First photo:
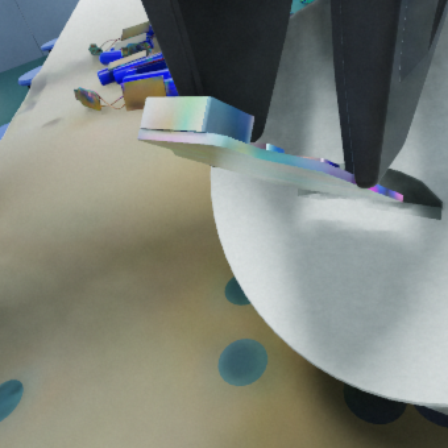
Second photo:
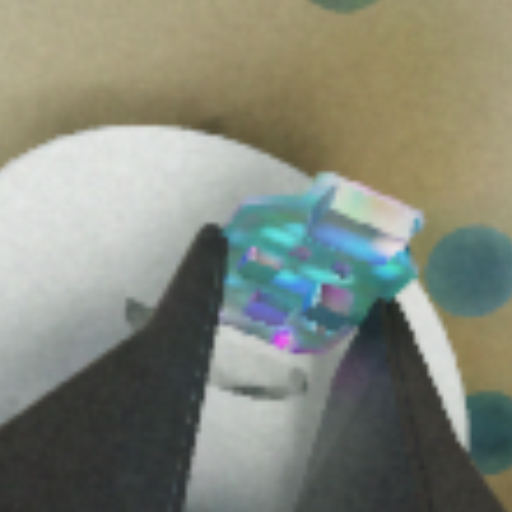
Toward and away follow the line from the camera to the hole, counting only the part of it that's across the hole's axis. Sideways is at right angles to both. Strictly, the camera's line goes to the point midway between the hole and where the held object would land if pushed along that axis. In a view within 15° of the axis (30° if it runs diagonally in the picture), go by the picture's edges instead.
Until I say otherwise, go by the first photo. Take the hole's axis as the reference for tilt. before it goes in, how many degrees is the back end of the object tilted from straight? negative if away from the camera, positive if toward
+4°
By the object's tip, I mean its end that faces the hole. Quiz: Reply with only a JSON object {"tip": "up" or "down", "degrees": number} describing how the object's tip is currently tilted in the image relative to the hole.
{"tip": "down", "degrees": 11}
